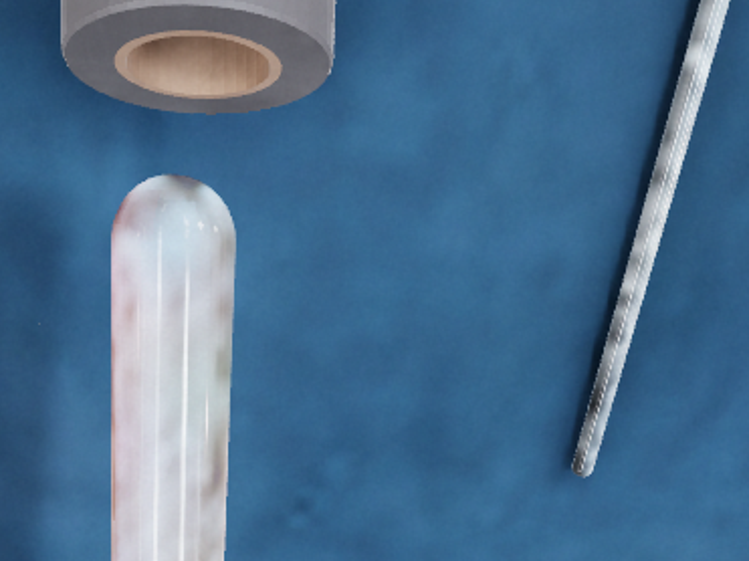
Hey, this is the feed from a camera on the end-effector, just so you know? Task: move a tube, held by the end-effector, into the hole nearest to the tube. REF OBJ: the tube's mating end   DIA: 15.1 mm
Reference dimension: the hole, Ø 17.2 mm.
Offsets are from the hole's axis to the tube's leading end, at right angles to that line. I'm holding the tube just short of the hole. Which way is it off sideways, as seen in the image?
Left.
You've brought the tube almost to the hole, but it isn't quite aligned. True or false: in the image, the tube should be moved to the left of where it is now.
False
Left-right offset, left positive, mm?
2.5 mm
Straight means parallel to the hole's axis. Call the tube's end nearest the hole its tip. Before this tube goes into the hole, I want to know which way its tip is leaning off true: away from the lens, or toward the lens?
Toward the lens
